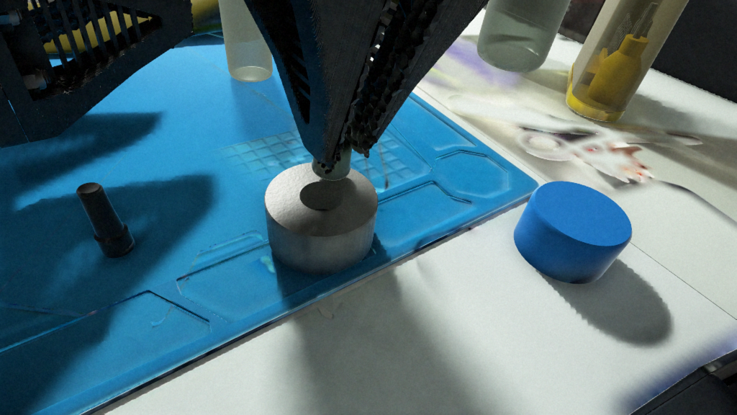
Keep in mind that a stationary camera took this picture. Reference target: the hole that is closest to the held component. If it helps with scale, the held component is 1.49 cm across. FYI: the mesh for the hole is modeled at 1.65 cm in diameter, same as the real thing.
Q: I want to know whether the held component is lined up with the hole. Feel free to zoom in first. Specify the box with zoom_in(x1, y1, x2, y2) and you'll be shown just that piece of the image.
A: zoom_in(290, 150, 400, 260)
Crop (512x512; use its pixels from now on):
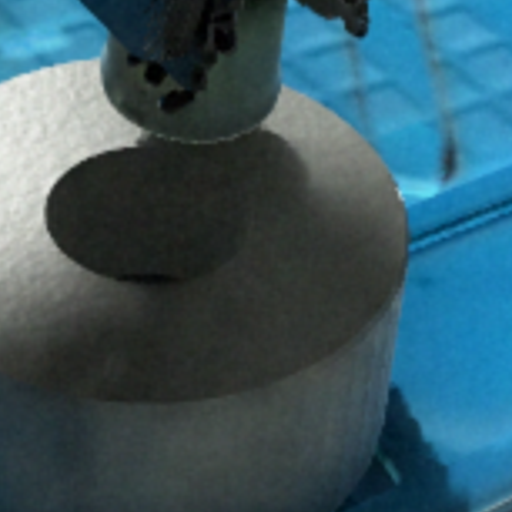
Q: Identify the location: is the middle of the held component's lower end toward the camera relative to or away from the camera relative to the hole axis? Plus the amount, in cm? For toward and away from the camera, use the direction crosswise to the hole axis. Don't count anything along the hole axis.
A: 1.13 cm away
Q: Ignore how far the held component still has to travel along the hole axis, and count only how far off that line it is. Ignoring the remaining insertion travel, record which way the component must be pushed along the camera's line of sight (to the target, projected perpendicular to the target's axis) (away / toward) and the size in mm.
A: Toward, 11.3 mm
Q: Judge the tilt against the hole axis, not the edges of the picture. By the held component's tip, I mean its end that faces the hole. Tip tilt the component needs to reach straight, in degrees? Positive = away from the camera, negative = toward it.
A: -4°
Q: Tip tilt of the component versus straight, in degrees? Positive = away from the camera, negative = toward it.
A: +4°
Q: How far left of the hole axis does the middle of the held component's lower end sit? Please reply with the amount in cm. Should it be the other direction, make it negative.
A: -0.30
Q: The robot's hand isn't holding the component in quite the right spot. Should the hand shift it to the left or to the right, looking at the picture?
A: It should shift it to the left.
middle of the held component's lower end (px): (190, 80)
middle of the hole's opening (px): (149, 212)
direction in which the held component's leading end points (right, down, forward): [-0.15, 0.67, 0.73]
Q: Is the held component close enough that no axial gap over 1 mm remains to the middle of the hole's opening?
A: no
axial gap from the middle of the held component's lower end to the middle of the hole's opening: 0.46 cm
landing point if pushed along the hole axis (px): (189, 124)
